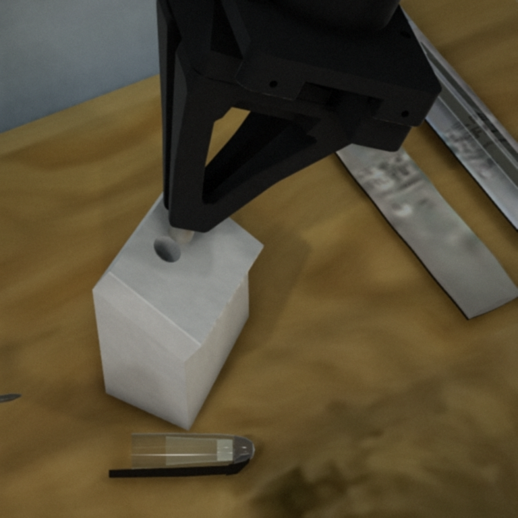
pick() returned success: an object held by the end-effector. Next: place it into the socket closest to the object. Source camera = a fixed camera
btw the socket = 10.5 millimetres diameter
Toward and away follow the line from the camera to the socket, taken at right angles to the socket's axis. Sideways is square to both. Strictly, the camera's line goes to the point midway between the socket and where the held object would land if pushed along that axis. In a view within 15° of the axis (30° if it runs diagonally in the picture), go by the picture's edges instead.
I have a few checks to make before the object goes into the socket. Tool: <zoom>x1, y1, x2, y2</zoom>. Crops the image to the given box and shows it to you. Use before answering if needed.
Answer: <zoom>130, 180, 230, 280</zoom>
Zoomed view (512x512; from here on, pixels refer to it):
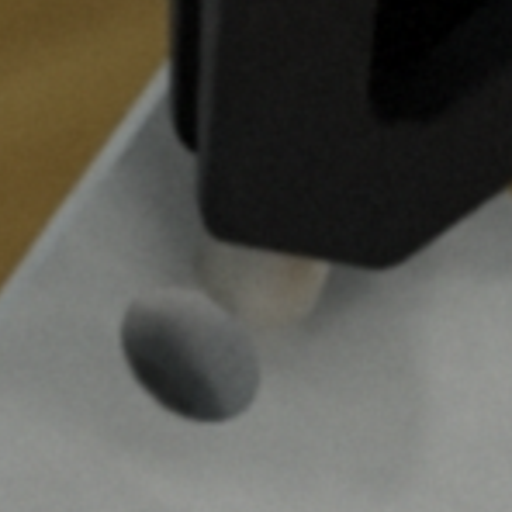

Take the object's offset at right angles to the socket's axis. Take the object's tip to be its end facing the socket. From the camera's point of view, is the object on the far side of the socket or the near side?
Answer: The far side

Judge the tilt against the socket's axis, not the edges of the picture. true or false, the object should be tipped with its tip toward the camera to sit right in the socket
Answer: false

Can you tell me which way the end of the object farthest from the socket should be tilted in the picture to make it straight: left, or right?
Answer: Right

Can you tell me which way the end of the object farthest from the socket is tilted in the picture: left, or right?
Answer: Left

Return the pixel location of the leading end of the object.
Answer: (251, 281)

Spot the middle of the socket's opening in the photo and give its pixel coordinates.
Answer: (190, 354)

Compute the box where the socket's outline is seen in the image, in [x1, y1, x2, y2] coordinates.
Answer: [121, 286, 259, 422]

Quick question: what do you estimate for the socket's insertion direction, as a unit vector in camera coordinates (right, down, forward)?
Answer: [-0.51, 0.49, 0.71]

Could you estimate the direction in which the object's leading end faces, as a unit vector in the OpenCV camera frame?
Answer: [-0.41, 0.70, 0.59]

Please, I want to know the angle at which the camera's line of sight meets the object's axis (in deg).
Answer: 54°

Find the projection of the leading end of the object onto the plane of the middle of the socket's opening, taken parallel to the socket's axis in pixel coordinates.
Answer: (243, 290)

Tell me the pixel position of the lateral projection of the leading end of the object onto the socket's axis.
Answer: (199, 345)
